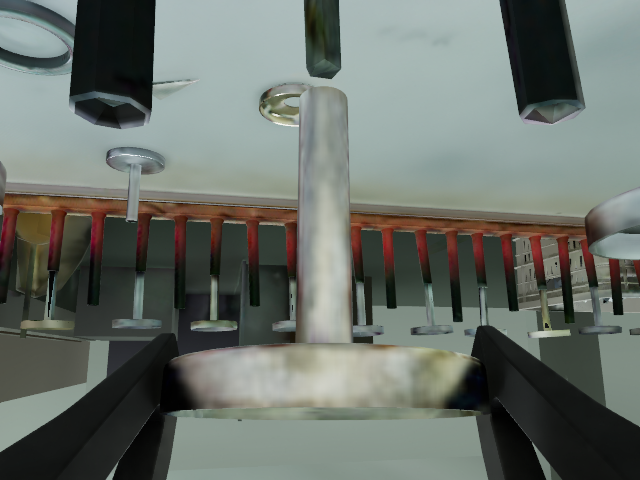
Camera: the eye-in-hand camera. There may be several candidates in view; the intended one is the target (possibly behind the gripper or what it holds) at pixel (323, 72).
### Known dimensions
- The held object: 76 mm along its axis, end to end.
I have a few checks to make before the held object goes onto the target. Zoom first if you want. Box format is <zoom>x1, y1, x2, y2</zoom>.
<zoom>230, 10, 450, 230</zoom>
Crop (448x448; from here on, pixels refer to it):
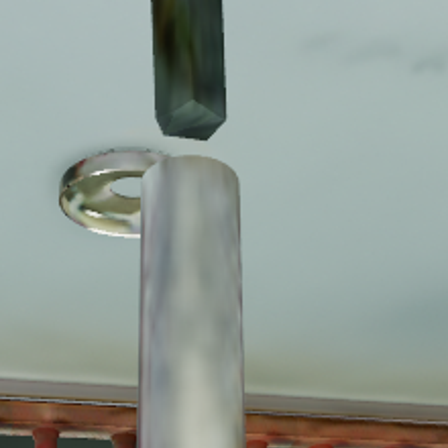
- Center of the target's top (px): (190, 126)
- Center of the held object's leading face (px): (190, 185)
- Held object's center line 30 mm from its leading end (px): (191, 405)
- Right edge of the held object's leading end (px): (239, 185)
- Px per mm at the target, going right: 8.0
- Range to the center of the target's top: 14.0 cm
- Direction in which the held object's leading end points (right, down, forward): [0.00, -0.94, 0.35]
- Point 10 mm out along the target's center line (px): (191, 200)
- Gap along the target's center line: 7.0 mm

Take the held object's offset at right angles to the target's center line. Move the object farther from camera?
No

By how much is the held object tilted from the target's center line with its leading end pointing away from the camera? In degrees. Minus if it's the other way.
+8

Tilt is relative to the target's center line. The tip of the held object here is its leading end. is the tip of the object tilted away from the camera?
yes
